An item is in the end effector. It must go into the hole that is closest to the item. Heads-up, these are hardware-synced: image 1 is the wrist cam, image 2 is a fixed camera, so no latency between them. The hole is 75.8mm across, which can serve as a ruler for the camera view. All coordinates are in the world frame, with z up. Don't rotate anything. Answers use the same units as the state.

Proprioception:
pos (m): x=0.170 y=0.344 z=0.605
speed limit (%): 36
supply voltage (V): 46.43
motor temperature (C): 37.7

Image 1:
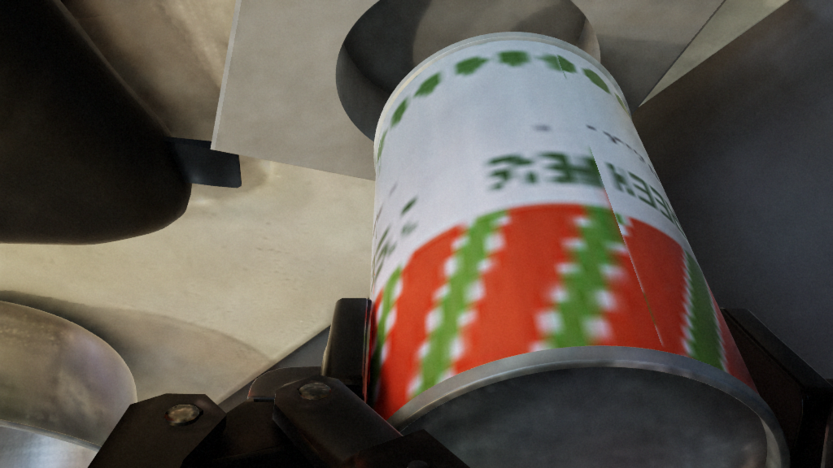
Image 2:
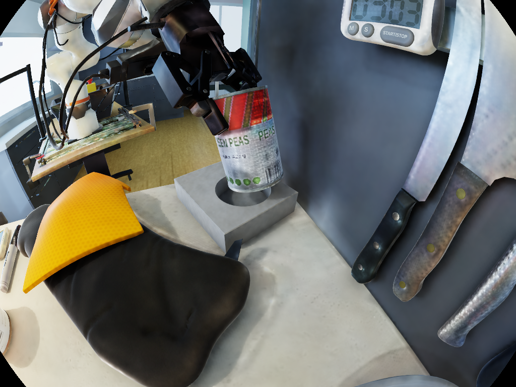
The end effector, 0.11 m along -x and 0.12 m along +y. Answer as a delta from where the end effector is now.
x=-0.110 y=0.120 z=0.000
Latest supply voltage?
46.43 V
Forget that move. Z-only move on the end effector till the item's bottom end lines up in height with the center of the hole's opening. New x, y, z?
x=0.170 y=0.344 z=0.589
